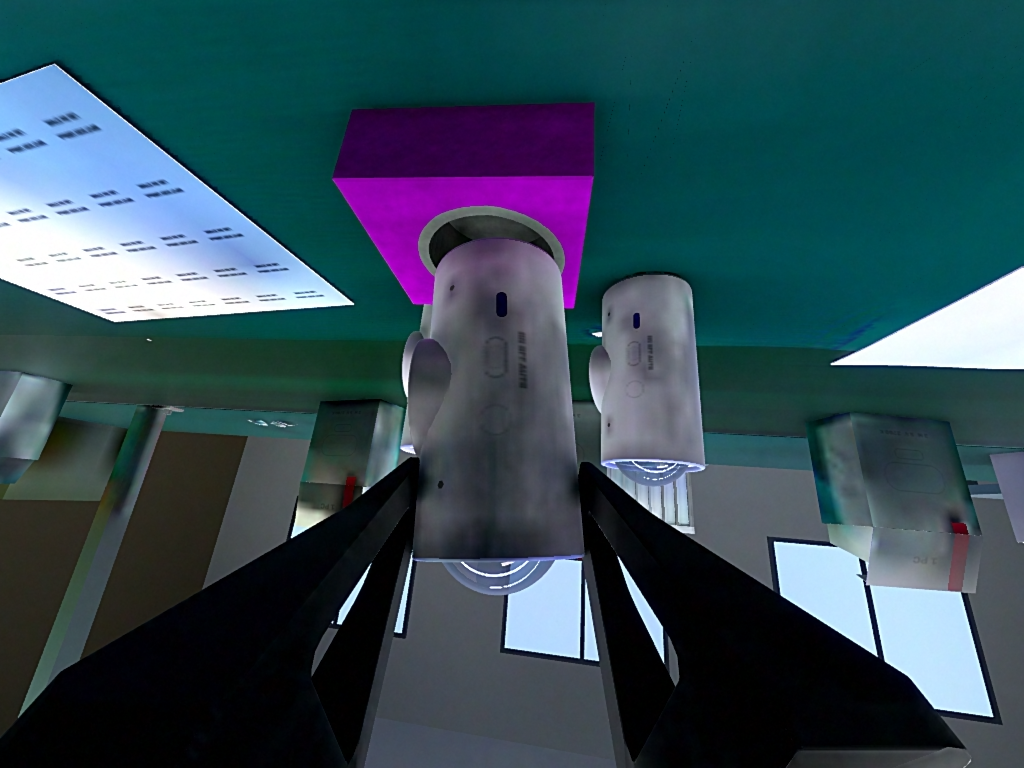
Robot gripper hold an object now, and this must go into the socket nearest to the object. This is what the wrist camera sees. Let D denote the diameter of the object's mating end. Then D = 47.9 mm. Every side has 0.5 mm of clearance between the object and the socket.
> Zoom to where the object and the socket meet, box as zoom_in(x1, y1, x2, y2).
zoom_in(200, 130, 770, 700)
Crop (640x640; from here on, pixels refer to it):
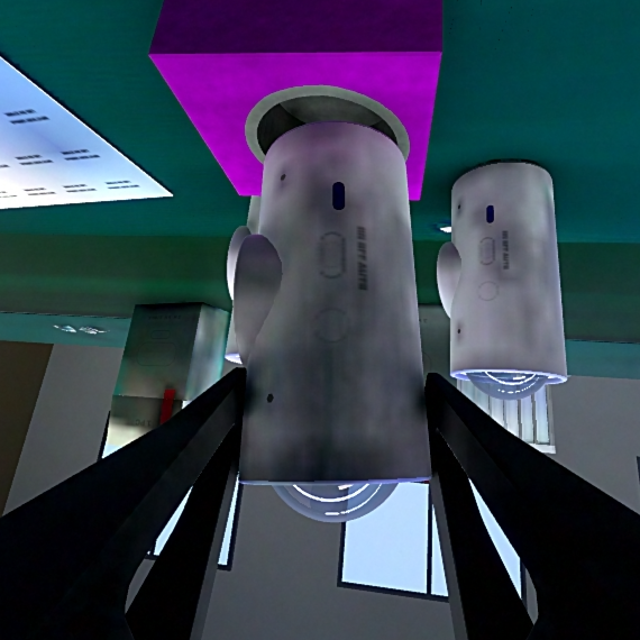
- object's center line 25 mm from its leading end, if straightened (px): (328, 237)
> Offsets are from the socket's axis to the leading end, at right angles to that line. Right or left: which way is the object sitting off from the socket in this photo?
right
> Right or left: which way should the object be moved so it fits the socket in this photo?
left
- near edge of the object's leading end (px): (341, 117)
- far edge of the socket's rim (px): (324, 184)
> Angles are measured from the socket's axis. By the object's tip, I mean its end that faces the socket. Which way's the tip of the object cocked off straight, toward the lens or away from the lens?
Away
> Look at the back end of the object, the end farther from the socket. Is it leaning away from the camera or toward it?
Toward it
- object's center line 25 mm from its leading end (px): (335, 234)
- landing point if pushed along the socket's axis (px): (337, 148)
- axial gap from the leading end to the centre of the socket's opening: 8.8 mm
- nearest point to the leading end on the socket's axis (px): (325, 169)
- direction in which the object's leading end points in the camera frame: [-0.02, -0.92, 0.39]
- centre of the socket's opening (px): (327, 147)
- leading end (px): (335, 170)
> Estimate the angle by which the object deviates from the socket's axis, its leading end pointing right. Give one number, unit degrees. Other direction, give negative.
-4.8
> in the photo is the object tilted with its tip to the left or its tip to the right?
left
